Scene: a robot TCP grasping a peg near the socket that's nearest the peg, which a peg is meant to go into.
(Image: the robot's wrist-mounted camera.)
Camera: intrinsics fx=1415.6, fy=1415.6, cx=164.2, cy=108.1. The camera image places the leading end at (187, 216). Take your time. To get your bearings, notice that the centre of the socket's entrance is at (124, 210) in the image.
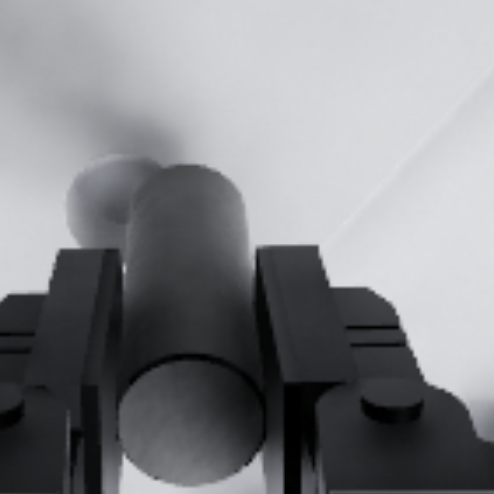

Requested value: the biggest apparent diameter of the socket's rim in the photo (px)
120
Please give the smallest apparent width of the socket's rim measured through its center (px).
109
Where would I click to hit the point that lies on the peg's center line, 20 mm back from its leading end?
(188, 287)
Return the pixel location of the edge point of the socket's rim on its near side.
(127, 154)
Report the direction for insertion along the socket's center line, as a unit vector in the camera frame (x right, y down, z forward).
[0.02, -0.35, 0.94]
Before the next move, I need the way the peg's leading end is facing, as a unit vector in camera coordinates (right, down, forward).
[0.01, -0.35, 0.94]
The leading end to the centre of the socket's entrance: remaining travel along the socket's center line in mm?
10 mm
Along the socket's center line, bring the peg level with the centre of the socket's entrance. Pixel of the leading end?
(187, 185)
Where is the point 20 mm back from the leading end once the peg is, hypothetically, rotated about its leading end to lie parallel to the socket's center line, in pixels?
(187, 286)
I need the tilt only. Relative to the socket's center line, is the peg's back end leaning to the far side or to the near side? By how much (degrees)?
0°
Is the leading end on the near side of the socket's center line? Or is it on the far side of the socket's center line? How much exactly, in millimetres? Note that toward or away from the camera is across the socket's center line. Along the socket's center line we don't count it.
4 mm to the near side
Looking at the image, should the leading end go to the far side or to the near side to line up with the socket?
far side
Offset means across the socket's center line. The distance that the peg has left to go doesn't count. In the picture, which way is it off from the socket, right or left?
right
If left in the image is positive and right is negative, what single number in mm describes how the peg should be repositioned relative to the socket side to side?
+9 mm
